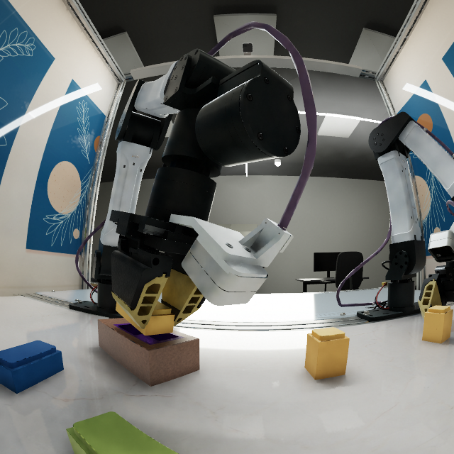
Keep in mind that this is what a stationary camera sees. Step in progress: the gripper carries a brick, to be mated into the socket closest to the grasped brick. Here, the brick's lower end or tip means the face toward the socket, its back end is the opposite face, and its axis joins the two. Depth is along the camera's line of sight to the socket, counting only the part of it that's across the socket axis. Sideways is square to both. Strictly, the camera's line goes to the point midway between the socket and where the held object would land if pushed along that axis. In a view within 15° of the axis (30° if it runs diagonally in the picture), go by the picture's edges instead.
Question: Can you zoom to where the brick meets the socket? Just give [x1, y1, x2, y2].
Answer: [100, 290, 210, 400]
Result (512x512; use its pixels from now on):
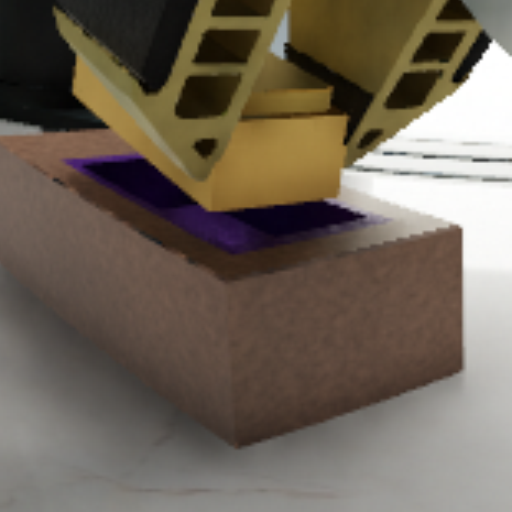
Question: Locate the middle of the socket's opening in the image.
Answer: (213, 192)
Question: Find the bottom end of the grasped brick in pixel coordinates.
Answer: (195, 145)
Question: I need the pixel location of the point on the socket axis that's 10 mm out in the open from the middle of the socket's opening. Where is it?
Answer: (212, 150)
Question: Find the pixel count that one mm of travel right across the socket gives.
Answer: 4.4
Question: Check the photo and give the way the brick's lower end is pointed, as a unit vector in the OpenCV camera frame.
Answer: [-0.19, 0.98, -0.11]
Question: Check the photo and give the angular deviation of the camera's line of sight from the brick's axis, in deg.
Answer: 69°
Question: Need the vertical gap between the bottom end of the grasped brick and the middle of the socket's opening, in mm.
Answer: 12 mm
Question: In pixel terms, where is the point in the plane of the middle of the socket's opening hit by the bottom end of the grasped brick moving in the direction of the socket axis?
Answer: (196, 197)
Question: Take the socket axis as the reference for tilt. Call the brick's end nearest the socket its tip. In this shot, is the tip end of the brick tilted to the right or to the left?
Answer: It's tilted to the left.
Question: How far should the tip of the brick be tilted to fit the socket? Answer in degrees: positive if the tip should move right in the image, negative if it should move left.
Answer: +8°
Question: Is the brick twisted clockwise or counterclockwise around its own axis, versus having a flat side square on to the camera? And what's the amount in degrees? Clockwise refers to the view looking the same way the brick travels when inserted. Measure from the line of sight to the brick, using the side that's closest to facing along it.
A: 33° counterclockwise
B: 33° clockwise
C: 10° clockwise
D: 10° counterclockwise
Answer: A
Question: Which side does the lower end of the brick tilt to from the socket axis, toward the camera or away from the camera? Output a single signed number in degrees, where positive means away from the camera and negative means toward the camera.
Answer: 7
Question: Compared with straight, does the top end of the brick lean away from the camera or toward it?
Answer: toward
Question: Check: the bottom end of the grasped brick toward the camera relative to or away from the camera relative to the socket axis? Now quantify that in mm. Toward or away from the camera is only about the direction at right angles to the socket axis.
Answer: Can't tell exactly from this view: somewhere between 13 mm toward and 1 mm toward. A closer look or another angle would help.
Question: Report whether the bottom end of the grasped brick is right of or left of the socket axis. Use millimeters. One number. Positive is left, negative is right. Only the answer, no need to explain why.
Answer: 4
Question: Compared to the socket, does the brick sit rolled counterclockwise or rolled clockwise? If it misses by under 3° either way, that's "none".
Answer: none
